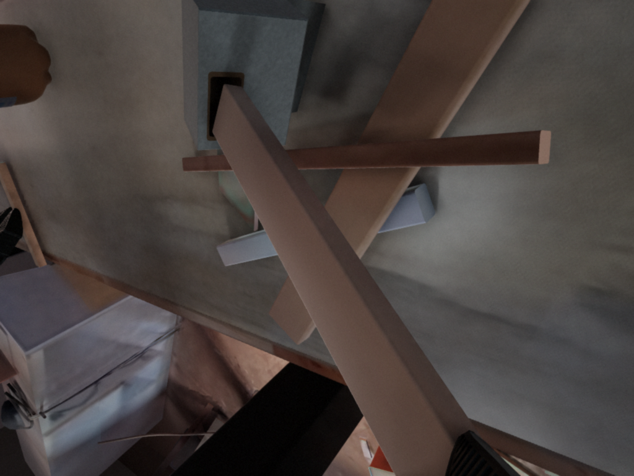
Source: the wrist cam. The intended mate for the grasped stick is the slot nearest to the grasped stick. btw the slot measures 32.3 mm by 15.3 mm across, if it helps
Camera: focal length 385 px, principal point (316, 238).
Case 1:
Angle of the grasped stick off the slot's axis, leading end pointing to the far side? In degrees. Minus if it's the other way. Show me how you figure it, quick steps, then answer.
Leading end at (227, 110)
50 mm back along its center line: (263, 171)
If it were straight, that would be at (260, 168)
The difference has a component of 4.4 px to the far side
At about 1.77 px/mm, that's 4.4 / 1.77 = 2.5 mm
Its back end leans asin(2.5 / 50) = 3° that way, so its leading end points to the near side
Answer: -3

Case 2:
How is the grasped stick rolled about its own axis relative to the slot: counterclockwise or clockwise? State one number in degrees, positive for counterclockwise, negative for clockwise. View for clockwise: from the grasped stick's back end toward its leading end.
-10

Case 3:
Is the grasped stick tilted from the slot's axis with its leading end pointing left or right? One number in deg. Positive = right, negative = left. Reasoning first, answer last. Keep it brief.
Leading end at (227, 110)
50 mm back along its center line: (263, 171)
If it were straight, that would be at (260, 168)
The difference has a component of 1.3 px right
At about 2.31 px/mm, that's 1.3 / 2.31 = 0.6 mm
Its back end leans asin(0.6 / 50) = 1° that way, so its leading end points left
Answer: -1

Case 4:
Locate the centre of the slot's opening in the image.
(224, 108)

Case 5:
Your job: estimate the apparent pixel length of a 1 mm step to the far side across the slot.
1.8

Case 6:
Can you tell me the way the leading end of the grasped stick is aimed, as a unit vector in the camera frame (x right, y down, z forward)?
[-0.45, -0.71, 0.54]

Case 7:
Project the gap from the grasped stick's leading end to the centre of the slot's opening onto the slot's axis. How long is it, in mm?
2.6 mm

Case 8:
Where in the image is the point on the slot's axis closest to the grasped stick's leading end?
(226, 110)

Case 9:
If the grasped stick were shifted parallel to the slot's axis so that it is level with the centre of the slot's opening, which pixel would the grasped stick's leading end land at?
(225, 107)

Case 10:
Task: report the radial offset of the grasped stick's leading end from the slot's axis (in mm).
0.4
